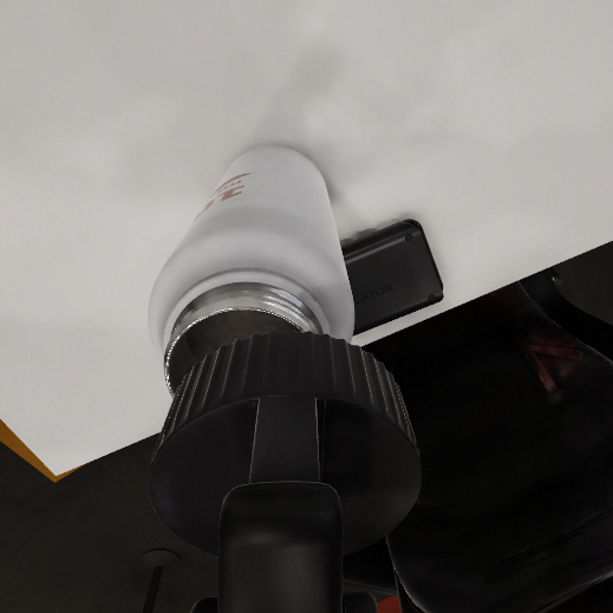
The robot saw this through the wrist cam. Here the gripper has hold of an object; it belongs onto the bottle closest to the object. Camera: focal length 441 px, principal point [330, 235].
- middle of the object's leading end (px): [289, 419]
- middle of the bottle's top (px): [244, 375]
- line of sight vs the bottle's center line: 39 degrees
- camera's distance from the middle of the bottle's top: 17.2 cm
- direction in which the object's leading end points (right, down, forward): [-0.06, -0.46, 0.89]
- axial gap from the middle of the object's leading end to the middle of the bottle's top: 31 mm
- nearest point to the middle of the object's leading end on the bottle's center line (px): [233, 442]
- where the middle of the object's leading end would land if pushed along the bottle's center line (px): [290, 356]
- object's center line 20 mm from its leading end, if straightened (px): [288, 478]

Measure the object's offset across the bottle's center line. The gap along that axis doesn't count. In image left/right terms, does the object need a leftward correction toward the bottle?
Yes

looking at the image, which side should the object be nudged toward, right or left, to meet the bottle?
left

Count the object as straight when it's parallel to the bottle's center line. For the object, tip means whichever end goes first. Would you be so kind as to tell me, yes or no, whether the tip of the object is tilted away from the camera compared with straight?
No

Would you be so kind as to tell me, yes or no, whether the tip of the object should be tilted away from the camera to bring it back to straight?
Yes

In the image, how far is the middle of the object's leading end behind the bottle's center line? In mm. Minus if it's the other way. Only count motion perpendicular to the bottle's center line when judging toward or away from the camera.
-10

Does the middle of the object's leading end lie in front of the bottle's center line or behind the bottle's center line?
in front
